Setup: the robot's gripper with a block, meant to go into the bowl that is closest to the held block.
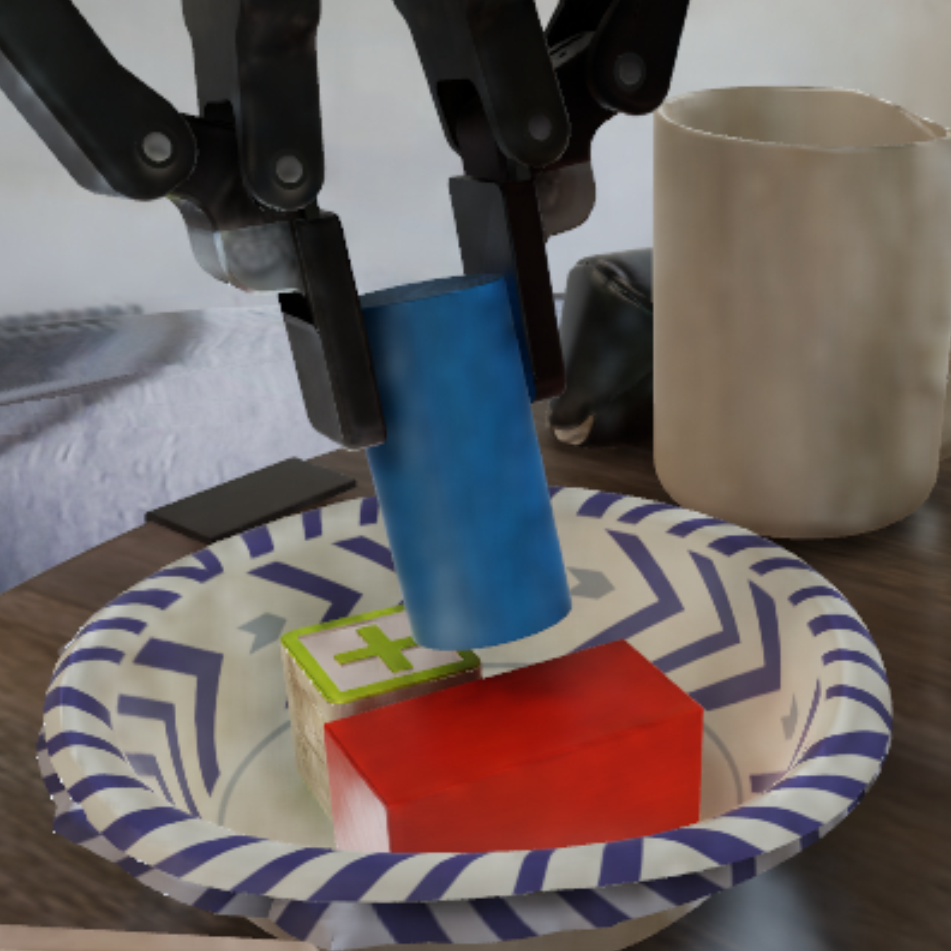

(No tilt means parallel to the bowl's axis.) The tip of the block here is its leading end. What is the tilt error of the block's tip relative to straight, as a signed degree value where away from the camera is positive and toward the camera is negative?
-11°
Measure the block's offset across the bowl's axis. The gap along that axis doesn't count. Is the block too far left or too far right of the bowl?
right
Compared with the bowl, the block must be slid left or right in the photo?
Left
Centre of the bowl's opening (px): (482, 649)
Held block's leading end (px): (493, 622)
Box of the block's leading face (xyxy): [413, 593, 572, 652]
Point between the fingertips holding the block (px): (441, 414)
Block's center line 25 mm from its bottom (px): (462, 489)
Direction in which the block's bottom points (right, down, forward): [0.16, 0.92, 0.35]
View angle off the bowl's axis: 60°
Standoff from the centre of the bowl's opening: 4.7 mm
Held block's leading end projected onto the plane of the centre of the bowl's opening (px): (494, 644)
